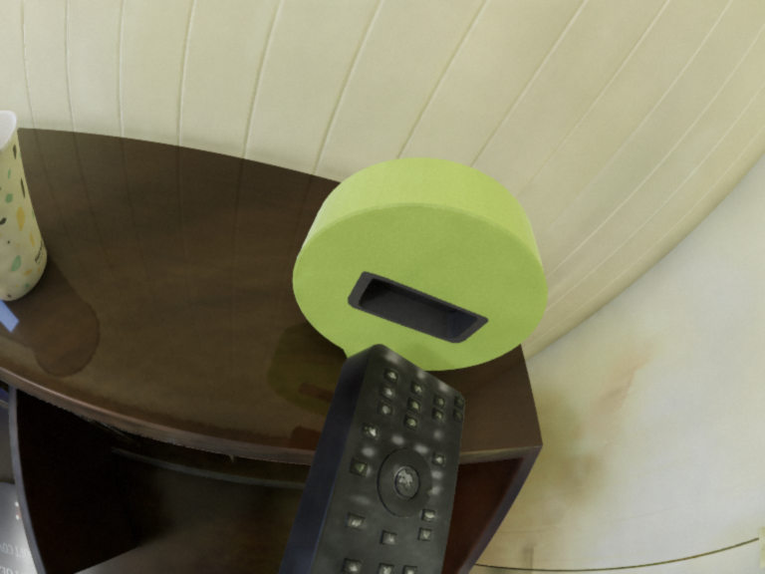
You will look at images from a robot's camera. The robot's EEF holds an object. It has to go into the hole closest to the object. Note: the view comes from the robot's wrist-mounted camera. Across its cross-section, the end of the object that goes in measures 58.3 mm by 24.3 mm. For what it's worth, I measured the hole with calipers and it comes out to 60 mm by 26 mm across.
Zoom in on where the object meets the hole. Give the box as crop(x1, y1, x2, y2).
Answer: crop(170, 154, 590, 574)
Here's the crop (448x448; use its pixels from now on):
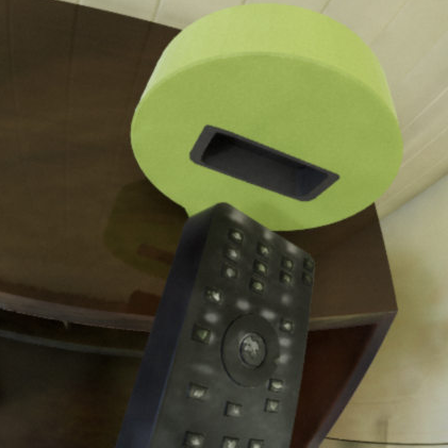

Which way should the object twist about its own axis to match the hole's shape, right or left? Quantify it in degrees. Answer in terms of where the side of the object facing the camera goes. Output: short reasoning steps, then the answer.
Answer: Across its leading end, its midline runs from [205, 206] to [295, 261]
Matched to the hole, that would run from [196, 213] to [306, 256]
So it's rolled about 17° right
=> left, 17°

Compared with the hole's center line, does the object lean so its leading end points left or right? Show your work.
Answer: Leading end at [254, 236]
50 mm back along its center line: [230, 351]
If it were straight, that would be at [239, 353]
The difference has a component of 8.7 px left
At about 2.73 px/mm, that's 8.7 / 2.73 = 3.2 mm
Its rear end leans asin(3.2 / 50) = 4° that way, so its leading end points right
=> right

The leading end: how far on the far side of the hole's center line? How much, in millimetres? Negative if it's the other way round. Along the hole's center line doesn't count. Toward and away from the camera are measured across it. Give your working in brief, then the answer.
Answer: Leading end at [254, 236], hole at [264, 168]
Gap along the axis ≈ 36.4 mm
Pushed straight in, it lands at [261, 169]
Its miss has a component of 1.1 px farther from the camera
Scale that way ≈ 1.24 px/mm
Offset = 1.1 / 1.24 = 0.9 mm
=> 0.9

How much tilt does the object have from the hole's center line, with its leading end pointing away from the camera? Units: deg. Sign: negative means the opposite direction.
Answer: 3

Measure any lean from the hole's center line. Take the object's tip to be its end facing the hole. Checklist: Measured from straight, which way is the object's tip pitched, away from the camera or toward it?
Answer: The tip is pitched 3° away from the camera.

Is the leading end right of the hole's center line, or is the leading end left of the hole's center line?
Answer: left

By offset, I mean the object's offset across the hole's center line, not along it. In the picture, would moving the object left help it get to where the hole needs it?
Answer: No
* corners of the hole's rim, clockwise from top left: [216, 130], [330, 174], [302, 199], [197, 161]
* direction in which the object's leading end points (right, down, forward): [0.20, -0.71, 0.67]
